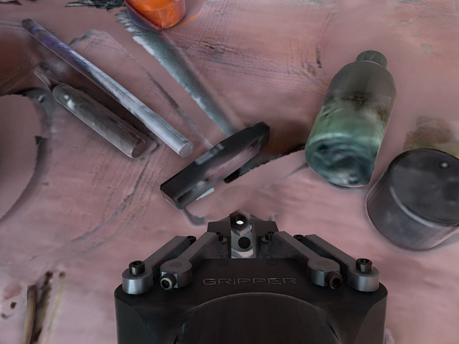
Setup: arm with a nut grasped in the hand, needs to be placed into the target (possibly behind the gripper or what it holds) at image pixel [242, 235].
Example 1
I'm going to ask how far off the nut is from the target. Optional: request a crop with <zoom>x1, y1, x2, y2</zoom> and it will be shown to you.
<zoom>180, 200, 280, 300</zoom>
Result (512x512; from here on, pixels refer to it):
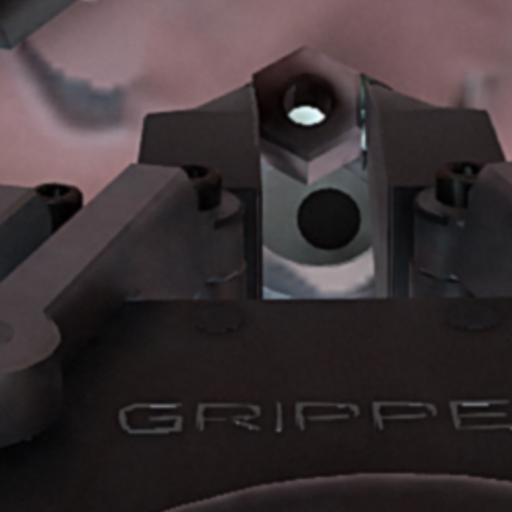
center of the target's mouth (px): (318, 181)
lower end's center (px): (305, 130)
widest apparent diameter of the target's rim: 174 px
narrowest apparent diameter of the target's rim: 165 px
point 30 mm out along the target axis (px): (322, 101)
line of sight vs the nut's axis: 22°
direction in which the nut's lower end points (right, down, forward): [0.01, 0.51, 0.86]
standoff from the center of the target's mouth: 27 mm
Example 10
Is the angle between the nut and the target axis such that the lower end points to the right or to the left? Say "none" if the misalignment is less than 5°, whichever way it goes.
none
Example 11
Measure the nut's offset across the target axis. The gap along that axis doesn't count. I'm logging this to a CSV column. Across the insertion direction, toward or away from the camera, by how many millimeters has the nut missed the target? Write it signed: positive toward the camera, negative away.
3
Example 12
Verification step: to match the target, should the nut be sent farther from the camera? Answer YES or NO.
YES
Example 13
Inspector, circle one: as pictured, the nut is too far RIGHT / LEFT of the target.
Left
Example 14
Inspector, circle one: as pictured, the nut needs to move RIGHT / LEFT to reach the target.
Right
